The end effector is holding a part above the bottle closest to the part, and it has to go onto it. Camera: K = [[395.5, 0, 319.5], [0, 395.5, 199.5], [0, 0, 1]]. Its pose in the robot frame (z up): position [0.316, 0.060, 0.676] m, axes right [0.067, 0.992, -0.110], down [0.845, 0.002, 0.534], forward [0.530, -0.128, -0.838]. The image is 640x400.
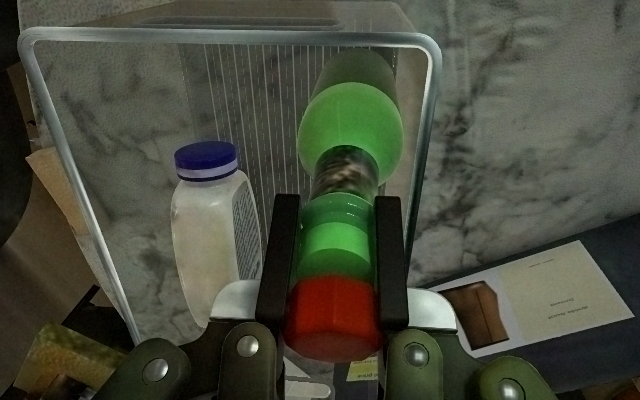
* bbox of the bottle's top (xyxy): [295, 248, 375, 307]

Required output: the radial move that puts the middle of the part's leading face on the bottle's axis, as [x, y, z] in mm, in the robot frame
[-2.7, 0.2, 0.0]

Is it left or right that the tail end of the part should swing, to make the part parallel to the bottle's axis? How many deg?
left, 3.8°

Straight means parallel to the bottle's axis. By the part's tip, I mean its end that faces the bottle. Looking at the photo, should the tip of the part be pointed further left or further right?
It should be pointed further right.

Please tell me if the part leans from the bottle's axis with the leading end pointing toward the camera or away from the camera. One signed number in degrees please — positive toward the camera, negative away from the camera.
17.0

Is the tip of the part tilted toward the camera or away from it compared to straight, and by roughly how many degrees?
Toward the camera, 17.0°

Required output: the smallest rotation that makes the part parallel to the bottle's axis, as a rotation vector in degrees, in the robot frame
[2, -17, 0]
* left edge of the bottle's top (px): [295, 274]
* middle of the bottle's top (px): [335, 279]
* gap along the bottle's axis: 4.0 mm
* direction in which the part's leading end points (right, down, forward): [0.06, -0.76, 0.65]

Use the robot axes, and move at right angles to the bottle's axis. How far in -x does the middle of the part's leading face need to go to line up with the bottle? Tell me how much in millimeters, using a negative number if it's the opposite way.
2.7

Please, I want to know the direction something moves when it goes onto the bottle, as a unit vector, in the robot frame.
[0.00, 0.00, -1.00]

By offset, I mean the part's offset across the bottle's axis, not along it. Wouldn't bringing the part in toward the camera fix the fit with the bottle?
Yes

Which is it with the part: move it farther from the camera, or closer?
Move it closer to the camera, 2.7 mm.
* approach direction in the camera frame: [0.11, -0.53, 0.84]
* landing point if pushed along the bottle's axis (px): [335, 286]
